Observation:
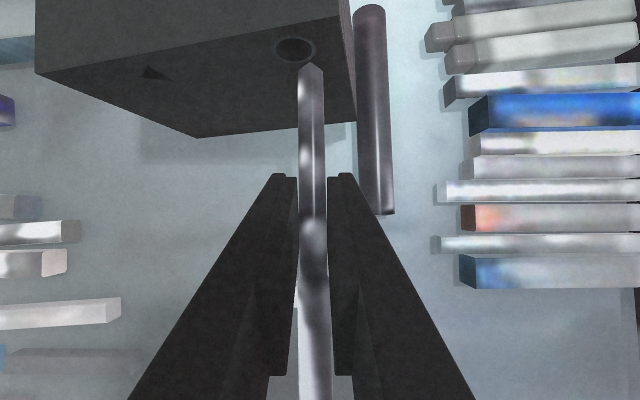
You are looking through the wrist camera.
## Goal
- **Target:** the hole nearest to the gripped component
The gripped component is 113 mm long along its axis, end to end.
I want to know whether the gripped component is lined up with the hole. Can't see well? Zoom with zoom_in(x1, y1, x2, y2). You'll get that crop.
zoom_in(230, 0, 400, 170)
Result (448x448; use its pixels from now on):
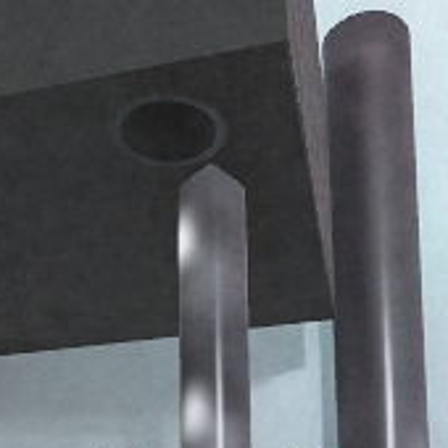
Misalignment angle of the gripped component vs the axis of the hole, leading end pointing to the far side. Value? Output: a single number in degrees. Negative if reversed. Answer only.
0
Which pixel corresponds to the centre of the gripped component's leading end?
(211, 166)
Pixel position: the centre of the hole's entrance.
(168, 133)
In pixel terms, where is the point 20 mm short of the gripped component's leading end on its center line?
(214, 330)
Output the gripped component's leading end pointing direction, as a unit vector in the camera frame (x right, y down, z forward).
[-0.02, -1.00, 0.05]
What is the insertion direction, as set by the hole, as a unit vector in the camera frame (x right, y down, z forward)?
[-0.04, -1.00, 0.05]
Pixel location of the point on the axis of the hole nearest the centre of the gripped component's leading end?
(169, 164)
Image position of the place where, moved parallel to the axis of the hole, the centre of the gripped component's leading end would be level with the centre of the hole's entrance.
(210, 135)
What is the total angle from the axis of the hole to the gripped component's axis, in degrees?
1
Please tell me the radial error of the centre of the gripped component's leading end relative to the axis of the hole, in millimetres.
5
